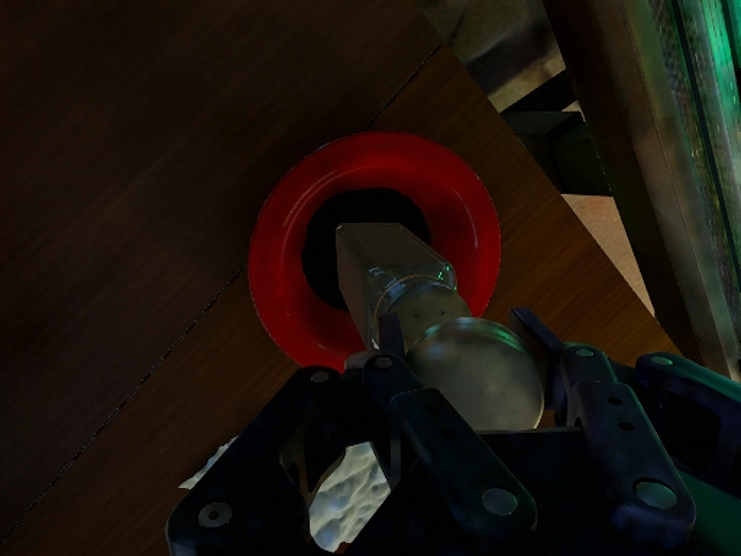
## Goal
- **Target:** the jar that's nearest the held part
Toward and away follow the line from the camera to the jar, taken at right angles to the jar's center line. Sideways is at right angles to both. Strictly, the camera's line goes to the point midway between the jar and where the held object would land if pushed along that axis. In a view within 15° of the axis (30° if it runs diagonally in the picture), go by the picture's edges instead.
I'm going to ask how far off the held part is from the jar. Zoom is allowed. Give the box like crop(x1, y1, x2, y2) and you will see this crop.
crop(300, 250, 560, 510)
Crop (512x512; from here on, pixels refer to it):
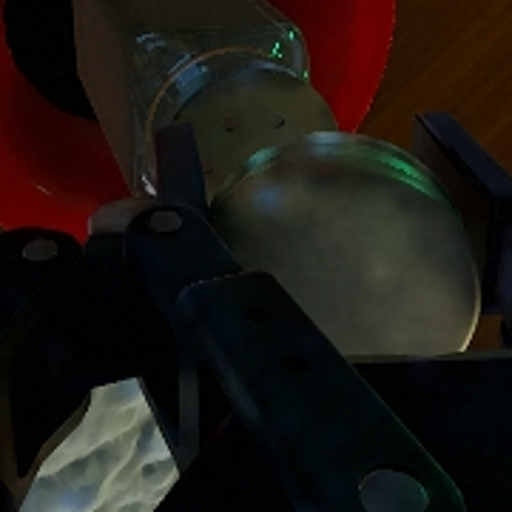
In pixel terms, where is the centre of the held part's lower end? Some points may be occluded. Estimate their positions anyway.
x=332, y=256
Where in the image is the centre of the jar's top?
x=254, y=164
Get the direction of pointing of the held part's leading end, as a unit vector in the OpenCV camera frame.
[0.00, -0.32, 0.95]
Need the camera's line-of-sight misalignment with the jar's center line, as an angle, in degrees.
34
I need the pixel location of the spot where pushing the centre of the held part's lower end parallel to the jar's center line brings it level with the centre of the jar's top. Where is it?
x=252, y=165
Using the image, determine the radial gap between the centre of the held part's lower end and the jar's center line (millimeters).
0.3
